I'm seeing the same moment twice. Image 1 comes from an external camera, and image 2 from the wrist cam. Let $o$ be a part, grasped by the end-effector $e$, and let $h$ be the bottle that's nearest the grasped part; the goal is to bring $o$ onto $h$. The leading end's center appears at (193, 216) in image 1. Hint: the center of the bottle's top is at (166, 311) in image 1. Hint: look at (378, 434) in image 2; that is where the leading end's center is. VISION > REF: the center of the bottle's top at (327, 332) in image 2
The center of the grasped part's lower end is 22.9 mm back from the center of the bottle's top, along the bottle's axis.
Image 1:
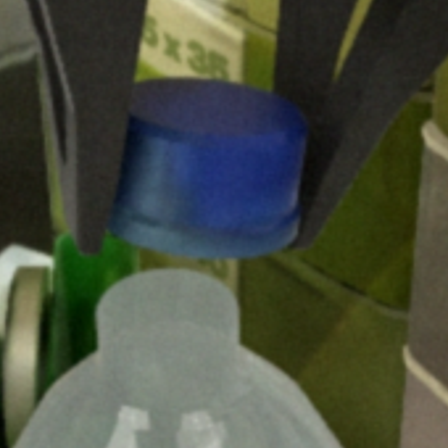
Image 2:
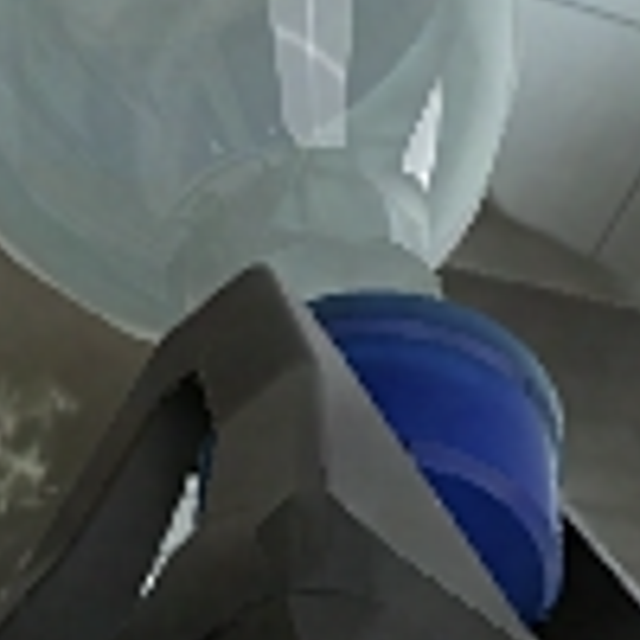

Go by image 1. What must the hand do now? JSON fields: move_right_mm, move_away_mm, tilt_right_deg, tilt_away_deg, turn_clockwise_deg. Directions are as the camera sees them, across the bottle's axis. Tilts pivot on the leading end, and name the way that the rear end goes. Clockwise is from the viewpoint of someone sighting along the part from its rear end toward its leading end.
{"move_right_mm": -5.3, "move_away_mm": 2.8, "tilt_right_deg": -9, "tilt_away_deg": -13, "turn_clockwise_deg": 0}
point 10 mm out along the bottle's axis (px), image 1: (164, 267)
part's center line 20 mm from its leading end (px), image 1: (208, 105)
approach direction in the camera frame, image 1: [0.11, 0.79, 0.61]
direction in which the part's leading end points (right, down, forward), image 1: [-0.06, 0.90, 0.44]
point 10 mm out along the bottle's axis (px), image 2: (350, 393)
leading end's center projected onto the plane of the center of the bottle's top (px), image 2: (324, 289)
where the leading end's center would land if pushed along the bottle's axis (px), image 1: (196, 319)
